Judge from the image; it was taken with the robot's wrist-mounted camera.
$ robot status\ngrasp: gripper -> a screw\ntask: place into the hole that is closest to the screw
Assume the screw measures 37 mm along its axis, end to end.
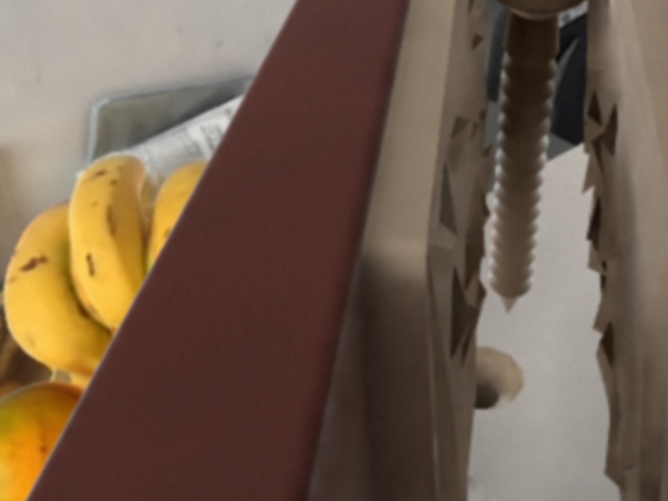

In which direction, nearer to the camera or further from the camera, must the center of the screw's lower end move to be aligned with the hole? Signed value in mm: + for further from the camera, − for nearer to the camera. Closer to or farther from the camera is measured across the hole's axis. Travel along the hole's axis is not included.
3.4
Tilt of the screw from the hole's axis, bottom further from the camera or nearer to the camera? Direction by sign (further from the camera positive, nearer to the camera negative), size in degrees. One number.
16
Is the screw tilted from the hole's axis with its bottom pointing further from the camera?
Yes
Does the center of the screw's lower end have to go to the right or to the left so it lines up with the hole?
Left
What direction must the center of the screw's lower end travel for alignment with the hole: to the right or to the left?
Left
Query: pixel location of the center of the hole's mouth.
[480, 376]
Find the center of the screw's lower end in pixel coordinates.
[507, 313]
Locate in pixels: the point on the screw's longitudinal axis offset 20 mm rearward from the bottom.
[522, 150]
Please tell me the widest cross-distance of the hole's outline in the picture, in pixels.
73
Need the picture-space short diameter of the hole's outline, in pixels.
53
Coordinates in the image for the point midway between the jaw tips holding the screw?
[535, 6]
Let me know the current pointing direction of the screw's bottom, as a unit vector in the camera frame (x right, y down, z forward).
[-0.03, 0.76, 0.65]
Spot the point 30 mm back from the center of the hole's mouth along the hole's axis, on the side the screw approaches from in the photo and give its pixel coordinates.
[504, 82]
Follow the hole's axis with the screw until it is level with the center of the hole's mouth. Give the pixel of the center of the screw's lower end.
[499, 407]
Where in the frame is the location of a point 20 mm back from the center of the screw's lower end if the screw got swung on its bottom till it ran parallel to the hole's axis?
[527, 103]
